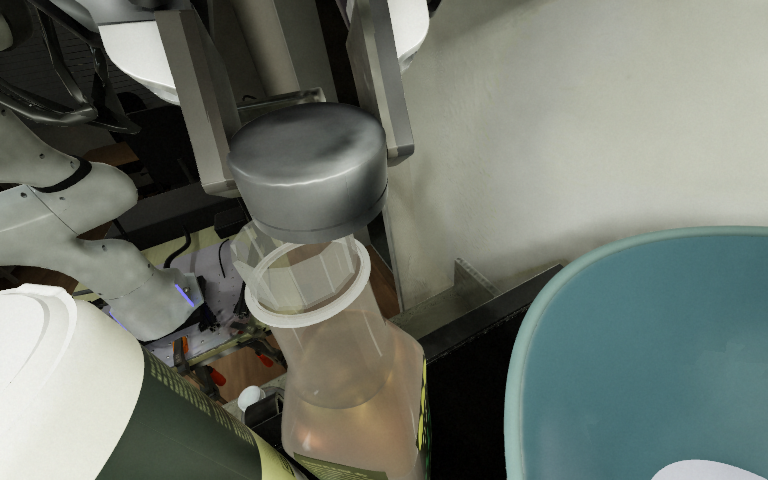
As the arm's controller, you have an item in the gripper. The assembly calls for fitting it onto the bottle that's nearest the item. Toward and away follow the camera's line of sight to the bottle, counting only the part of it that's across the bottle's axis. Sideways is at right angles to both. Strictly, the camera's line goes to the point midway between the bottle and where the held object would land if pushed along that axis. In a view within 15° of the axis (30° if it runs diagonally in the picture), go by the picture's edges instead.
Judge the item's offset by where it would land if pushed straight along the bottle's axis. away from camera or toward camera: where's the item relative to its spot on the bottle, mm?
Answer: away from camera, 3.5 mm
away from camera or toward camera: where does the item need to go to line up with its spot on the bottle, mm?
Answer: toward camera, 3.5 mm
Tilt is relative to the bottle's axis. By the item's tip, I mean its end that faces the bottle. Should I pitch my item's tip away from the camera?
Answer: No.
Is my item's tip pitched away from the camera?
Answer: Yes.
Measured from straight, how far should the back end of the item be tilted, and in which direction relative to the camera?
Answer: 11°, away from the camera
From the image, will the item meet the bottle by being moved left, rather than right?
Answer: Yes
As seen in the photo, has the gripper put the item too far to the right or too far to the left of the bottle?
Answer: It has put it too far to the right.
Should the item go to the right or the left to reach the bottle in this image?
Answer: The left
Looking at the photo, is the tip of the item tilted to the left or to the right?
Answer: To the left.
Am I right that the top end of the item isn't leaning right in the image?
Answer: No
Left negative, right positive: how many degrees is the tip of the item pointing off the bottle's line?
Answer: -3°
